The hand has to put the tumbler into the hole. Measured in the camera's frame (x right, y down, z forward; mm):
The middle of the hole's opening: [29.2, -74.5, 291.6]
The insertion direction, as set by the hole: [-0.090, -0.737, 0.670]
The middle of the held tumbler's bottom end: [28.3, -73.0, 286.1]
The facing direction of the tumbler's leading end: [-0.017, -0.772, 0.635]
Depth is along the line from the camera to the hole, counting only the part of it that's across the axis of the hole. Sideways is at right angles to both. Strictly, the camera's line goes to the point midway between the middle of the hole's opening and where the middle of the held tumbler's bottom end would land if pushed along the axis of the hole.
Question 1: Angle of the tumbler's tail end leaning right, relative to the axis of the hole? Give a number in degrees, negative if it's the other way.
-5
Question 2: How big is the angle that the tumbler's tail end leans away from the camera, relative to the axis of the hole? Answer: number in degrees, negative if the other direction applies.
1
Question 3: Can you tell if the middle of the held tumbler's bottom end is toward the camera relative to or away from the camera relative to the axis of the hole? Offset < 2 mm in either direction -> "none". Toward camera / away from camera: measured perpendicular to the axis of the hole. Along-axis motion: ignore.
toward
